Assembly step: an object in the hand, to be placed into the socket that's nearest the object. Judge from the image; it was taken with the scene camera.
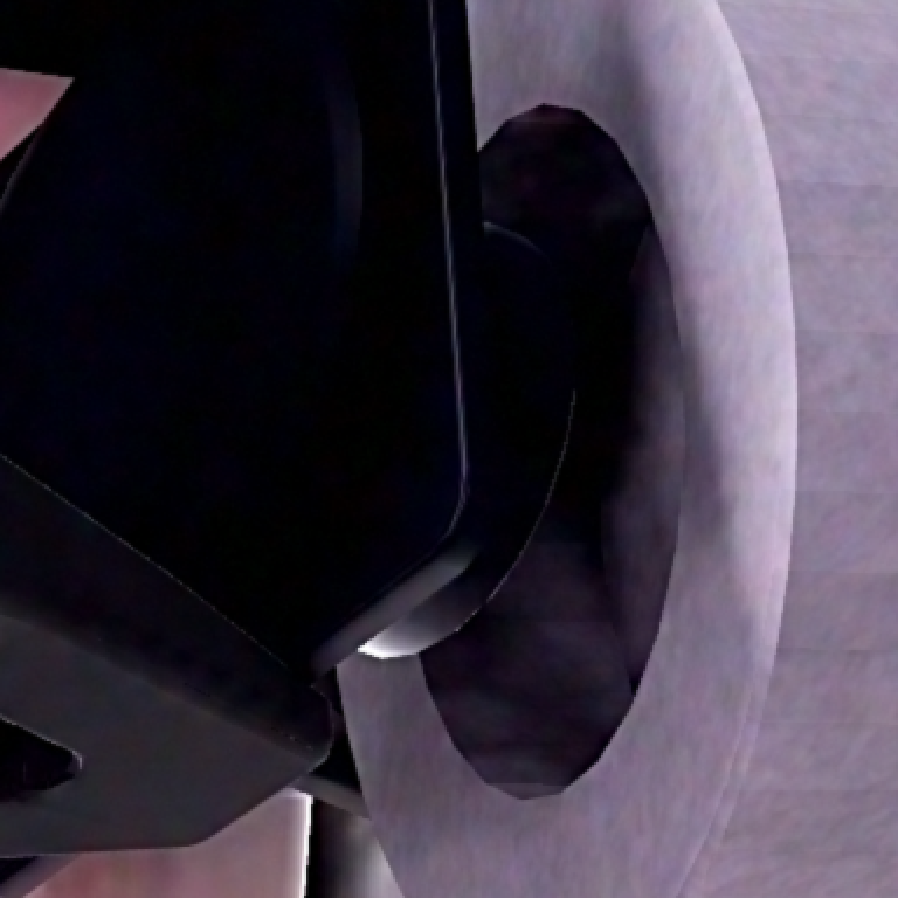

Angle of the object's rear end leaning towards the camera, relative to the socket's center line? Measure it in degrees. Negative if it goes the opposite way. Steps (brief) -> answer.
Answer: If it were straight, the object would be seen about 67° from end-on
It's seen about 58° from end-on
Its rear end leans 67 - 58 = 9° nearer to the camera, so its leading end points further from the camera
So: +9
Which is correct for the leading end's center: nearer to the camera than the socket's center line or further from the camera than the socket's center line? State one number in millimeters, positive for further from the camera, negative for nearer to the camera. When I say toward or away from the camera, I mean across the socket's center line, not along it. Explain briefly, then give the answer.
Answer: Leading end at [446, 445], socket at [532, 450]
Gap along the axis ≈ 5.8 mm
Pushed straight in, it lands at [530, 448]
Its miss has a component of 1.9 px further from the camera
Scale that way ≈ 6.53 px/mm
Offset = 1.9 / 6.53 = 0.3 mm
So: +0.3
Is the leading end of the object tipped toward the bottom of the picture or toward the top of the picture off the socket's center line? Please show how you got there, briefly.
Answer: Leading end at [446, 445]
20 mm back along its center line: [183, 352]
If it were straight, that would be at [146, 433]
The difference has a component of 82.7 px toward the top of the picture
At about 16.42 px/mm, that's 82.7 / 16.42 = 5.0 mm
Its rear end leans asin(5.0 / 20) = 14° that way, so its leading end points toward the bottom of the picture
So: down
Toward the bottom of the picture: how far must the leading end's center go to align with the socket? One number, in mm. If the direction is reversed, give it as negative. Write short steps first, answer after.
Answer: Leading end at [446, 445], socket at [532, 450]
Gap along the axis ≈ 5.8 mm
Pushed straight in, it lands at [530, 448]
Its miss has a component of 2.5 px toward the top of the picture
Scale that way ≈ 15.89 px/mm
Offset = 2.5 / 15.89 = 0.2 mm
So: +0.2
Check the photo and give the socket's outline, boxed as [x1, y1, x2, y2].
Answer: [396, 103, 684, 800]
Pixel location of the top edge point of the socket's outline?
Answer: [545, 103]
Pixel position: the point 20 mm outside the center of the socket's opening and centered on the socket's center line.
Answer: [236, 439]
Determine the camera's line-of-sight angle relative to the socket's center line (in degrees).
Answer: 66°
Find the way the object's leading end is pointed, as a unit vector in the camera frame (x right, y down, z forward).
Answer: [0.80, 0.30, 0.52]
